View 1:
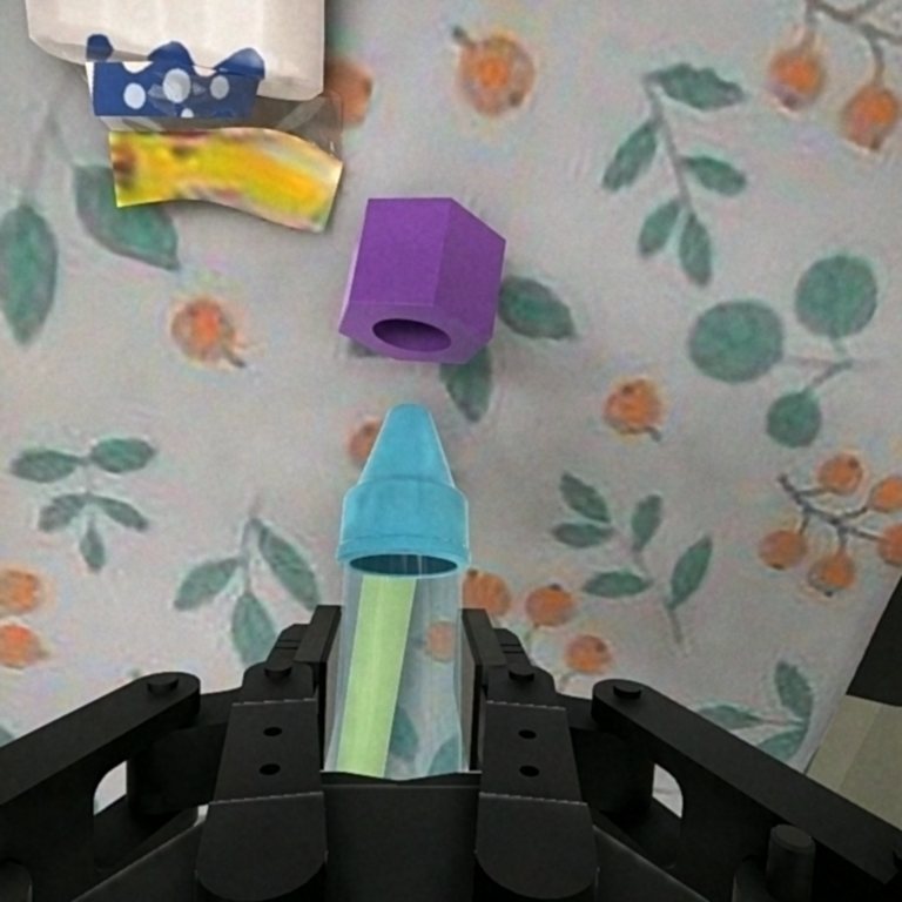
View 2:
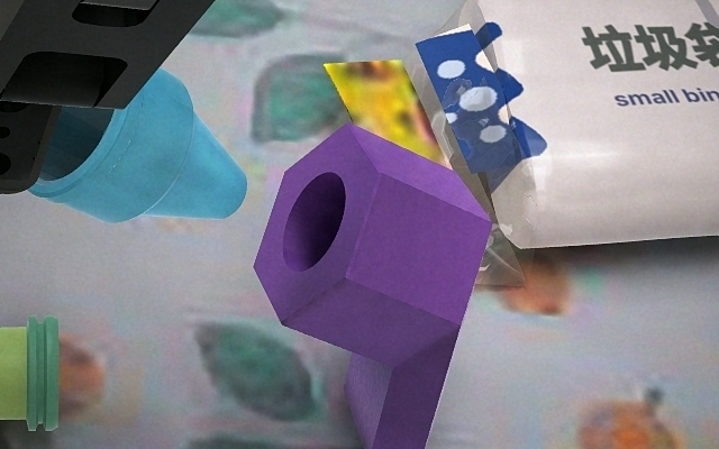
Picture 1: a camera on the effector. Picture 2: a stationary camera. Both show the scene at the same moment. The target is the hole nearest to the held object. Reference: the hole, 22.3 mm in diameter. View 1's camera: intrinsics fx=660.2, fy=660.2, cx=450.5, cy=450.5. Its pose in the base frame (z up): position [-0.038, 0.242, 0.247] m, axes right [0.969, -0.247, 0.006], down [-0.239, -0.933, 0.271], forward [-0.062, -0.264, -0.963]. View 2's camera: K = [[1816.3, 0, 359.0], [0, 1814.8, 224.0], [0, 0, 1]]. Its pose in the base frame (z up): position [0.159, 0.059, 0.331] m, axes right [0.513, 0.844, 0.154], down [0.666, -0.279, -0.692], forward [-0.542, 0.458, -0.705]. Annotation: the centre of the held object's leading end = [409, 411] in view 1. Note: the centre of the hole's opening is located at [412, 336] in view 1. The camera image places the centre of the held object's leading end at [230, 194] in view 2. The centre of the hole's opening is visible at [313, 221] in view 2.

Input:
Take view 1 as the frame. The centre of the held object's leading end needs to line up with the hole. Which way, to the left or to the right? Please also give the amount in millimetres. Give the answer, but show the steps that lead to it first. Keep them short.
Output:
Leading end at [409, 411], hole at [412, 336]
Gap along the axis ≈ 21.5 mm
Pushed straight in, it lands at [422, 337]
Its miss has a component of 10.1 px to the right
Scale that way ≈ 3.6 px/mm
Offset = 10.1 / 3.6 = 2.8 mm
Answer: 2.8 mm left
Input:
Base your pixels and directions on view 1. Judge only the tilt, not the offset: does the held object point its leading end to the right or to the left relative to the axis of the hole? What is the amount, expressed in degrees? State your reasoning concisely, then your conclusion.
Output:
Leading end at [409, 411]
50 mm back along its center line: [402, 597]
If it were straight, that would be at [377, 597]
The difference has a component of 23.4 px to the right
At about 4.02 px/mm, that's 23.4 / 4.02 = 5.8 mm
Its rear end leans asin(5.8 / 50) = 7° that way, so its leading end points to the left
Answer: 7° left
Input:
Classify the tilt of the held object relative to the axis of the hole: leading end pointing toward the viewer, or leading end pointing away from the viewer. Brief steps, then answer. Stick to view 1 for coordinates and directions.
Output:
If it were straight, the held object would be seen about 75° from end-on
It's seen about 65° from end-on
Its rear end leans 75 - 65 = 10° toward the viewer, so its leading end points away from the viewer
Answer: Away
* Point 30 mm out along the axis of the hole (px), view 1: [394, 439]
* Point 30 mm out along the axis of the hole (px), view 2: [193, 170]
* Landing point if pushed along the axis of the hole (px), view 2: [315, 230]
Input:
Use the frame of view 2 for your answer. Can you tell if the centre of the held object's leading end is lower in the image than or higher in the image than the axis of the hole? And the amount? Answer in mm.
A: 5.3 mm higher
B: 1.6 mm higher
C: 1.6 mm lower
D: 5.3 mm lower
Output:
C
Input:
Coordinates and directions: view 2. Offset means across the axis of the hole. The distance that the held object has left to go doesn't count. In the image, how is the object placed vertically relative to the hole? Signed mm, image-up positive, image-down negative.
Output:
-1.6 mm
